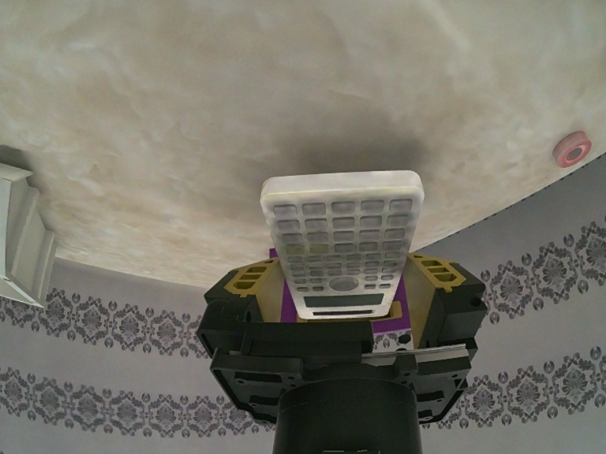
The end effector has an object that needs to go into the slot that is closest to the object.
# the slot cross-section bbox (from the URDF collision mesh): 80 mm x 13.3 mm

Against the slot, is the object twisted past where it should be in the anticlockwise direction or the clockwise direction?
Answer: clockwise

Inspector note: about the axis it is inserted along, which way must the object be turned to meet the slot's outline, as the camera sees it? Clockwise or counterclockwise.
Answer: counterclockwise

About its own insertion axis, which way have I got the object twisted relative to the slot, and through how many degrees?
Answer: Clockwise, through 3.8 degrees.

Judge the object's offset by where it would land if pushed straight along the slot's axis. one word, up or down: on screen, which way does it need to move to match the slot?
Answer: down

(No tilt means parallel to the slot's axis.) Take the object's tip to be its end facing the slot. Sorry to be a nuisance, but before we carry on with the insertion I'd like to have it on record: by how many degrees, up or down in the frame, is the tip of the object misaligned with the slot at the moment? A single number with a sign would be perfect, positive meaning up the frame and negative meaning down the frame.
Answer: -10.6°

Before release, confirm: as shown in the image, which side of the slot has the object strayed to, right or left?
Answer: Left

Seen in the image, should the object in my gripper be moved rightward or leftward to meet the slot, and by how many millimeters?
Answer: Rightward, 5.4 mm

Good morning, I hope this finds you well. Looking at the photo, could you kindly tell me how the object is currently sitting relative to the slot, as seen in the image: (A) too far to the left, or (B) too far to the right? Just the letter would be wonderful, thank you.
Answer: A
